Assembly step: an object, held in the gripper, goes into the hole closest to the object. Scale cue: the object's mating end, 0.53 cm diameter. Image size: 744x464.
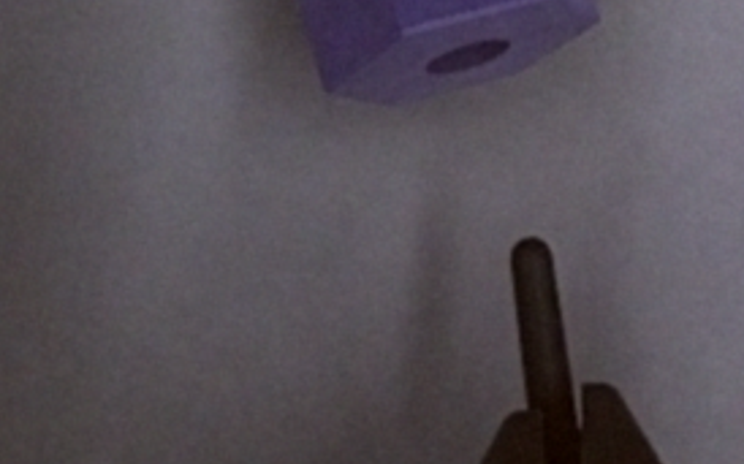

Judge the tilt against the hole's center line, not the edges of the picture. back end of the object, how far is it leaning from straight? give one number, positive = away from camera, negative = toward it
+22.0°
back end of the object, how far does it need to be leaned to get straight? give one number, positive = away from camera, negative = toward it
-22.0°
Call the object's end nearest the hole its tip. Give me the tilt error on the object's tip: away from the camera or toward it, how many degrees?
Toward the camera, 22.0°
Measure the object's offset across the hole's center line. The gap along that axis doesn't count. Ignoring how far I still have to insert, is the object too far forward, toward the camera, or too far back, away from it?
It's too far back.
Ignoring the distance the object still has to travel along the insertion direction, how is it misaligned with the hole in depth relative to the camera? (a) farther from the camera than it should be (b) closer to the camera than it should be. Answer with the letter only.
a
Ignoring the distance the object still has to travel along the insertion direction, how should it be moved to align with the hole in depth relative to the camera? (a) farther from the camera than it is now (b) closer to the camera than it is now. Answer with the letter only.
b
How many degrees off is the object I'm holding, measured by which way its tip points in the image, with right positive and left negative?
9.4°
